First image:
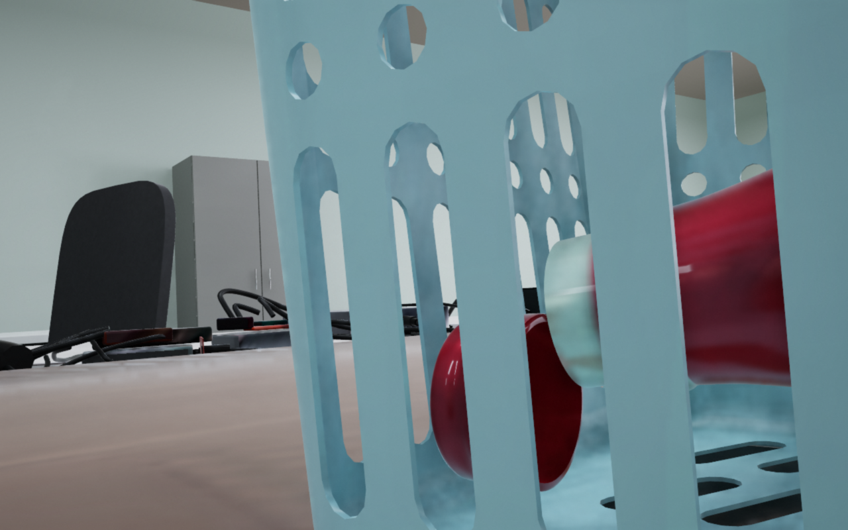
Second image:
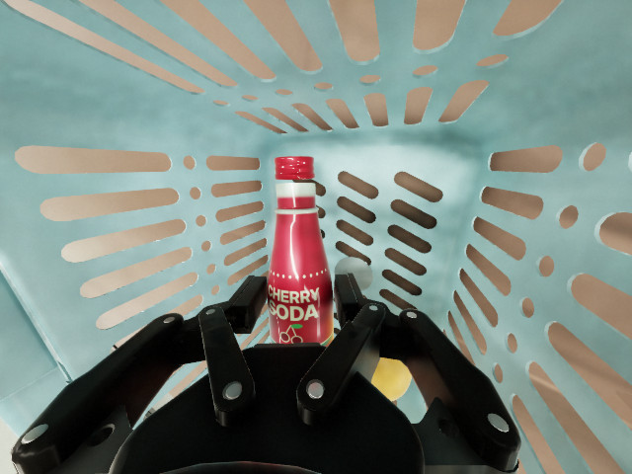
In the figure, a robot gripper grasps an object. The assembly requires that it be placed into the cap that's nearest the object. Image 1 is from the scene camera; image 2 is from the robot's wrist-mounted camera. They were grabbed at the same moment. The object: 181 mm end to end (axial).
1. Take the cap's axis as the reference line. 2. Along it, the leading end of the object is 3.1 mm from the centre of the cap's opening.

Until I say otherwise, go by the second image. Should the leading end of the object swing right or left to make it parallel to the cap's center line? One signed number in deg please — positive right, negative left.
-1
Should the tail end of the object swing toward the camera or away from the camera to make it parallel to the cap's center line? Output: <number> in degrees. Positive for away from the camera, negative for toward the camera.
8
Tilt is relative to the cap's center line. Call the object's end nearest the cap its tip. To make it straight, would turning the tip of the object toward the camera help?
Yes
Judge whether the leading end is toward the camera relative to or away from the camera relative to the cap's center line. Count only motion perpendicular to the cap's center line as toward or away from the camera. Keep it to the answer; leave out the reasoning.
toward
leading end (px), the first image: (577, 312)
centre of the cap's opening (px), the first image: (548, 401)
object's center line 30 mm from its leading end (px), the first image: (741, 286)
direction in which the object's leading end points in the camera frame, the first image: [-0.82, 0.19, 0.54]
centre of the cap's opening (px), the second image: (295, 178)
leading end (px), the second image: (295, 184)
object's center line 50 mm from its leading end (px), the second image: (298, 250)
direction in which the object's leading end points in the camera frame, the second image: [-0.02, -0.98, -0.20]
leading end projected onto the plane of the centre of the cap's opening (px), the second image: (295, 179)
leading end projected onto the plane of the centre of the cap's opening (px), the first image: (562, 313)
